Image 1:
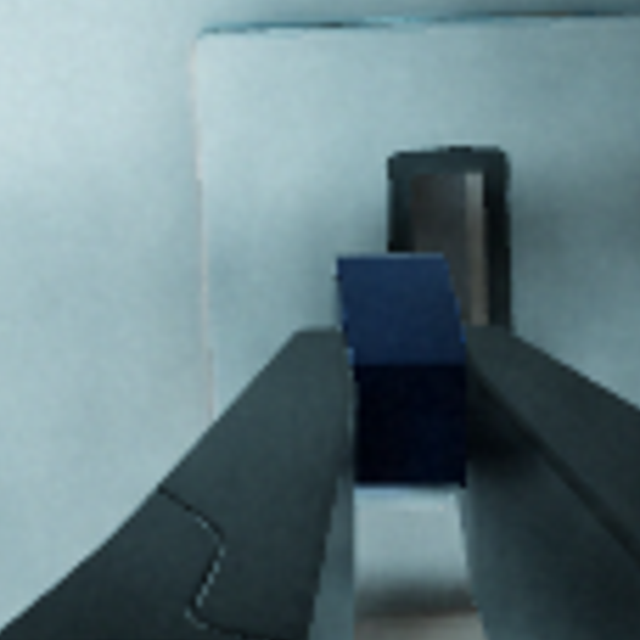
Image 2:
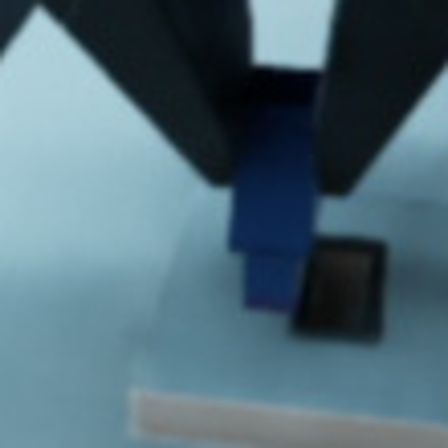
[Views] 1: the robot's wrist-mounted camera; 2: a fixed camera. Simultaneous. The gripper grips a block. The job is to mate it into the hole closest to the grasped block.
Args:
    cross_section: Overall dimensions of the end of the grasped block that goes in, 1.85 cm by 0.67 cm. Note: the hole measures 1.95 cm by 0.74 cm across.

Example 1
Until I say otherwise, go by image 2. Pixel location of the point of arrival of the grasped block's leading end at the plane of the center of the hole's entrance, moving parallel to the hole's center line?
(277, 307)
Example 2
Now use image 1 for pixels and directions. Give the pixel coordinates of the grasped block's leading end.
(379, 347)
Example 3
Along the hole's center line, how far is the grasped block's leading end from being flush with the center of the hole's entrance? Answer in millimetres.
6.6 mm
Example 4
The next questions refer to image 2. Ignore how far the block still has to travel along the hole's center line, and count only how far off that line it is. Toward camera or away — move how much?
5.8 mm away from the camera.
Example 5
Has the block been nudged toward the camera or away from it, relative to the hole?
Toward it
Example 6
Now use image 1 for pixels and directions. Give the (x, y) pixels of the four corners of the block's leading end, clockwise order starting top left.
(344, 253), (413, 252), (414, 440), (345, 441)
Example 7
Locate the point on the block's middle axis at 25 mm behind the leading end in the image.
(409, 422)
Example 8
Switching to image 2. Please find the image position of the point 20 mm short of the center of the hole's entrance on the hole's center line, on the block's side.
(353, 160)
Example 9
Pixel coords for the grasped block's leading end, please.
(279, 268)
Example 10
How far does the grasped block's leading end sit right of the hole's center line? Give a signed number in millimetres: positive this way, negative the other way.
-8.4
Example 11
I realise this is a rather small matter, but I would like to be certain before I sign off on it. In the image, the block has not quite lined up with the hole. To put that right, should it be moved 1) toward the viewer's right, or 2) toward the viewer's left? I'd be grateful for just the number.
1
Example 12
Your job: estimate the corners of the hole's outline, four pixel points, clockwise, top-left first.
(320, 243), (370, 248), (363, 333), (307, 327)
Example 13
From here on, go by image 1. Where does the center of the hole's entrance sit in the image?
(450, 268)
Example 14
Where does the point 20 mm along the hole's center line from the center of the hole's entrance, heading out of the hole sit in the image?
(488, 308)
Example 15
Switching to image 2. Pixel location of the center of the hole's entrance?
(340, 285)
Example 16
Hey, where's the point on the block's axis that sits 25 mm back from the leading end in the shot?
(285, 93)
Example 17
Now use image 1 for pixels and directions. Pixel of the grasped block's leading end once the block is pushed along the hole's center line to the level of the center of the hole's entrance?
(372, 332)
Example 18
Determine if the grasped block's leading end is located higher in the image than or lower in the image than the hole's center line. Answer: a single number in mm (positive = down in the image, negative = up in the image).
6.6
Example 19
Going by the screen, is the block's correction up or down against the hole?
The correction is up on the screen.
